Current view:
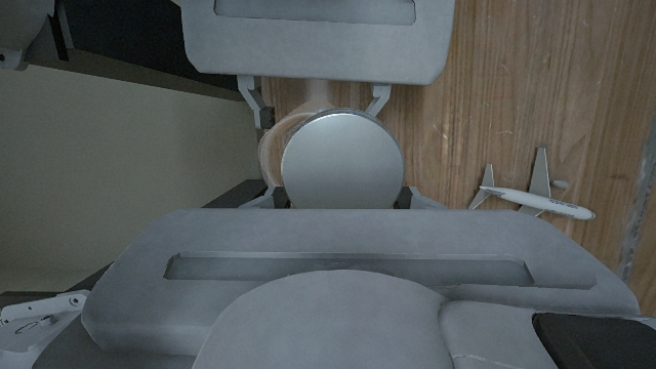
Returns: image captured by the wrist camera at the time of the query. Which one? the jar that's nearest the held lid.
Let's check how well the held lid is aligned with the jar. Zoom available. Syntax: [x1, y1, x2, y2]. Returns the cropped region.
[240, 0, 520, 280]
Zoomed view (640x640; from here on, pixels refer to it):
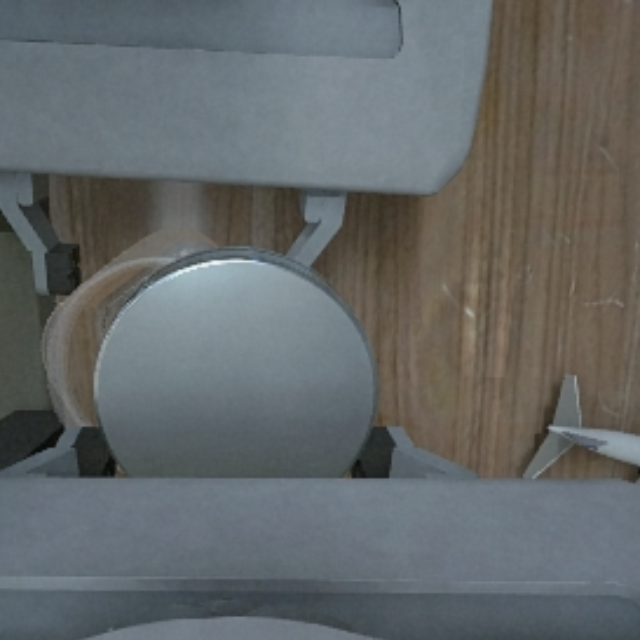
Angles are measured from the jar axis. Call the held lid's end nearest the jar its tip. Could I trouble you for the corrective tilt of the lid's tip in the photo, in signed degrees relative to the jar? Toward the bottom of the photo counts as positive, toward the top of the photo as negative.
+9.4°
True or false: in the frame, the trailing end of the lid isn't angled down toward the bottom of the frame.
False
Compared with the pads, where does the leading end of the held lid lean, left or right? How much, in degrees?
0.6° right
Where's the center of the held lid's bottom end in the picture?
(233, 385)
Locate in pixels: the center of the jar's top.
(155, 374)
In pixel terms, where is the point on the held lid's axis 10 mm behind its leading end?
(233, 397)
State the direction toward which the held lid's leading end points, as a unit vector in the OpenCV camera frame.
[0.05, -0.40, 0.92]
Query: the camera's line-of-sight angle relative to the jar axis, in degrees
12.0
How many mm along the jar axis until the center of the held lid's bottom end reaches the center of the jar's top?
Hard to tell when looking along the axis: roughly 1 to 23 mm. A side view would help.
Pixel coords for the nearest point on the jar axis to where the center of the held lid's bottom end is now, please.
(147, 384)
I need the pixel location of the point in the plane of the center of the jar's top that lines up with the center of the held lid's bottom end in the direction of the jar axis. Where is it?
(234, 376)
